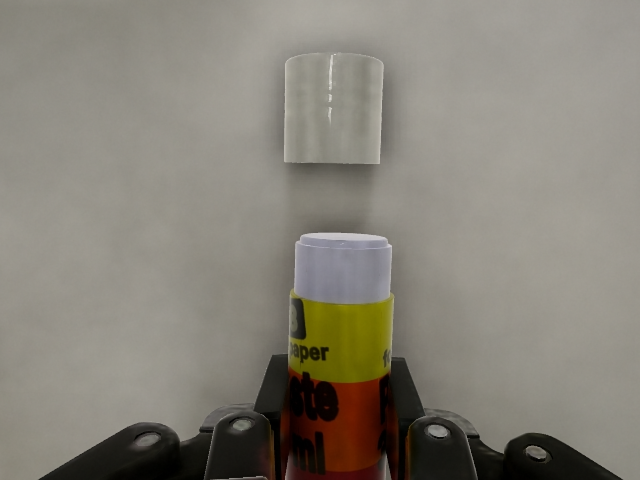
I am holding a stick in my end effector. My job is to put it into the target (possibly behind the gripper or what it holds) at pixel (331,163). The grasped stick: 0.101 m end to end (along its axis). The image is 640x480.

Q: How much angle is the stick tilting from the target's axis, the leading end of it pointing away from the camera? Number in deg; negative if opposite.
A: 4

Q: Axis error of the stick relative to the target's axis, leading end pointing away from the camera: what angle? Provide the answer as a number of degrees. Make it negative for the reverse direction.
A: 4

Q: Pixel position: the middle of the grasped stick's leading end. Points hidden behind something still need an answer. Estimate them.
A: (343, 236)

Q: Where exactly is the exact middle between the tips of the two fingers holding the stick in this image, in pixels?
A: (337, 383)

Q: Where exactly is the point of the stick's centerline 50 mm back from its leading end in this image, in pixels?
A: (337, 408)

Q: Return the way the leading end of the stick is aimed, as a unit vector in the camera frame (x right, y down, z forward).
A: [0.03, -0.99, -0.10]

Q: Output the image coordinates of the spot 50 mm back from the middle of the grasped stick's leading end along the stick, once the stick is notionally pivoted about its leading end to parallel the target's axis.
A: (338, 401)

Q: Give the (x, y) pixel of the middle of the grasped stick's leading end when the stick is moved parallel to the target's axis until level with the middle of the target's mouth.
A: (346, 163)
